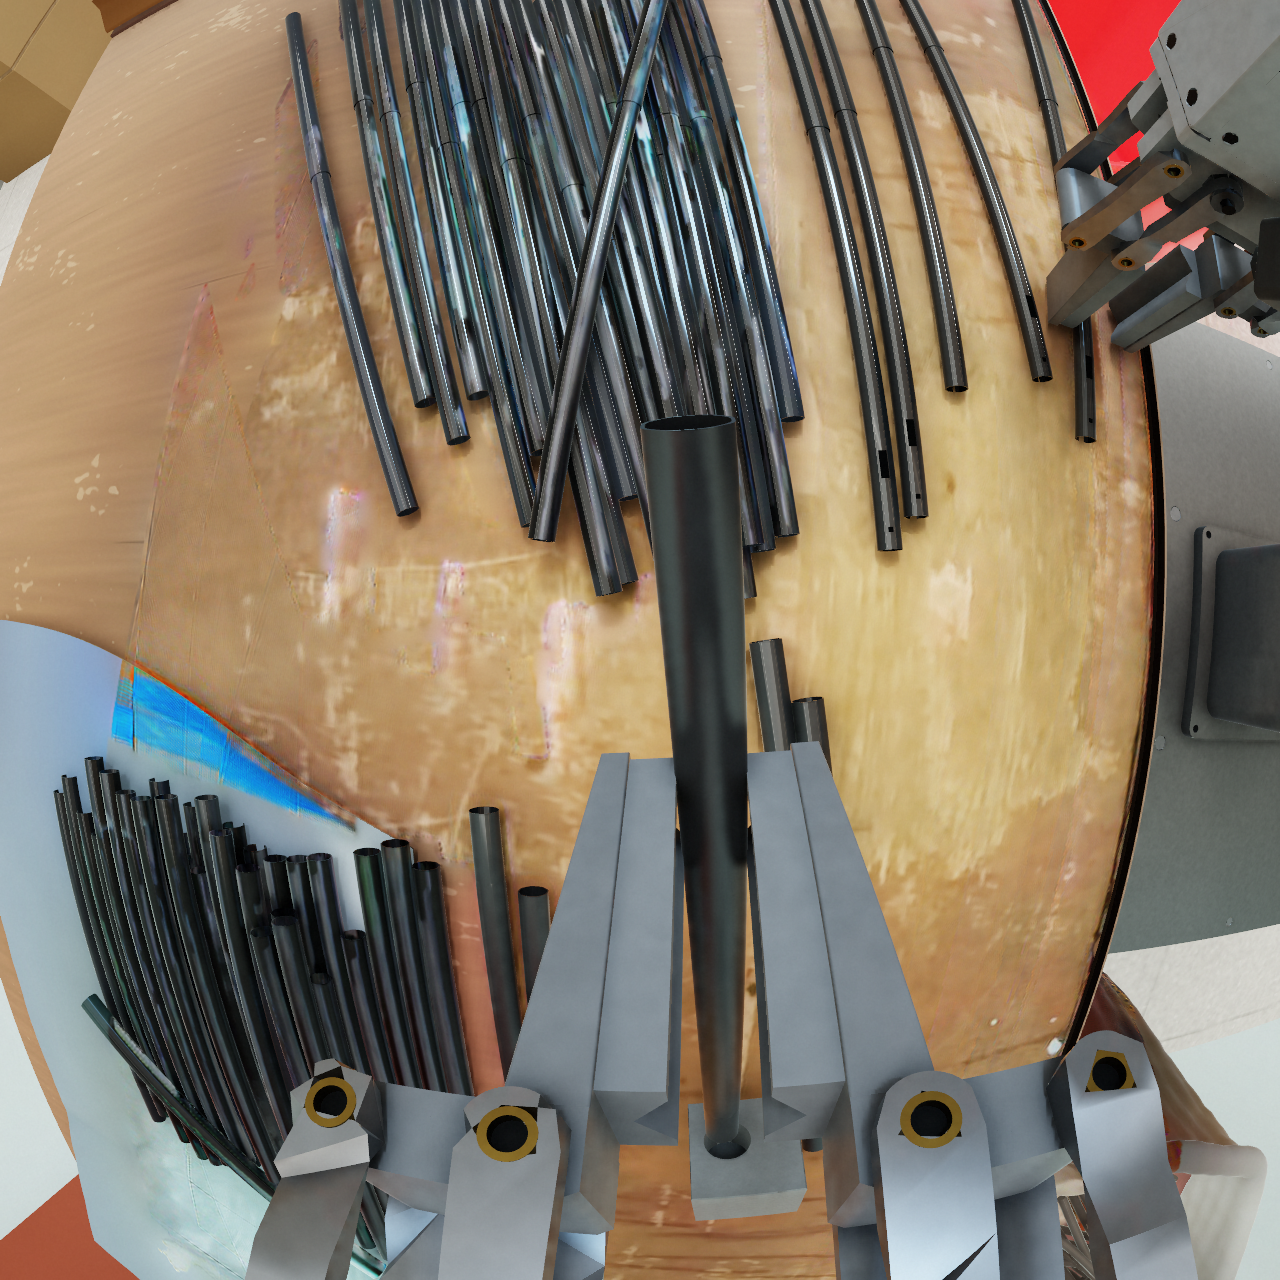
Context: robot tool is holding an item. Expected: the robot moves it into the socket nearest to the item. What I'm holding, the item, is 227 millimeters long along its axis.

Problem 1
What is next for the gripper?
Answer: It's lined up and straight, so slide it straight in.

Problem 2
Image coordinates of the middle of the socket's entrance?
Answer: (727, 1140)

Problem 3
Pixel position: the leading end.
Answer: (721, 1130)

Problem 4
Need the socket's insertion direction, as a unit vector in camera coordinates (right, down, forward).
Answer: [0.11, 0.88, 0.47]

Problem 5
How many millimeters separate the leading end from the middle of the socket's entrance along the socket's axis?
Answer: 12 mm

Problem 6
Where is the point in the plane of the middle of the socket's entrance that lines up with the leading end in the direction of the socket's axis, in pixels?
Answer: (722, 1140)

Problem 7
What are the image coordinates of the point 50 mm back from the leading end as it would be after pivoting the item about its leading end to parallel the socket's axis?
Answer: (720, 1079)
